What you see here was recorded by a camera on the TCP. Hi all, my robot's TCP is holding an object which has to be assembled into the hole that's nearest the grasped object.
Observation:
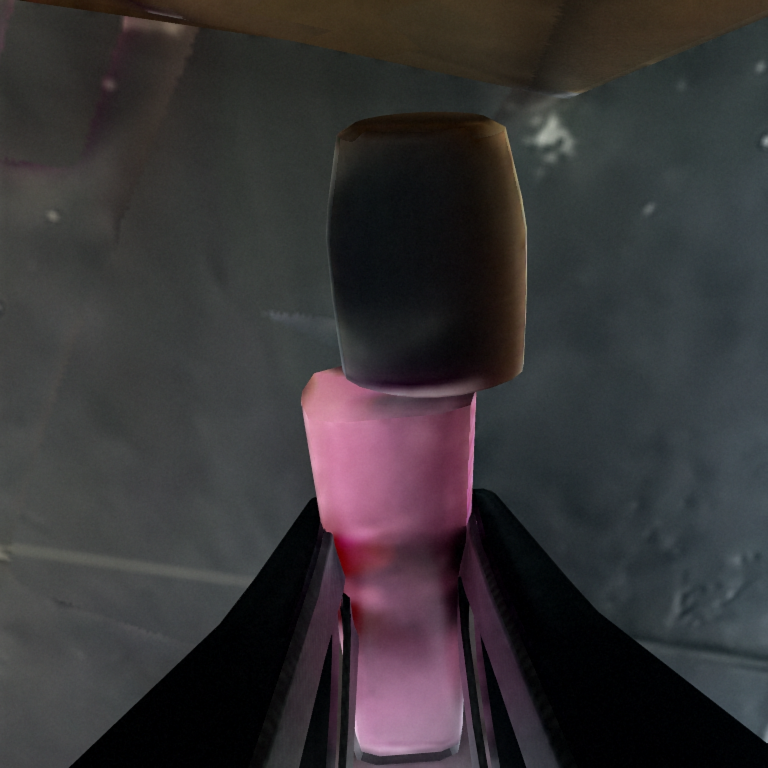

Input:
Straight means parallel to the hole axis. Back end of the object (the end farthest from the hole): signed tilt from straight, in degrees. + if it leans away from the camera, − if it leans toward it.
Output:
5.1°

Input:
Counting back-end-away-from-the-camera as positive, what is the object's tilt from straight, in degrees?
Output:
5.1 degrees

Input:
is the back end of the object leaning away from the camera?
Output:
yes

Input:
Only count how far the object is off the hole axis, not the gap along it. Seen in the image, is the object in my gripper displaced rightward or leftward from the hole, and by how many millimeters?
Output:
Rightward, 0.6 mm

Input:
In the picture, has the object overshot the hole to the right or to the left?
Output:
It has overshot to the right.
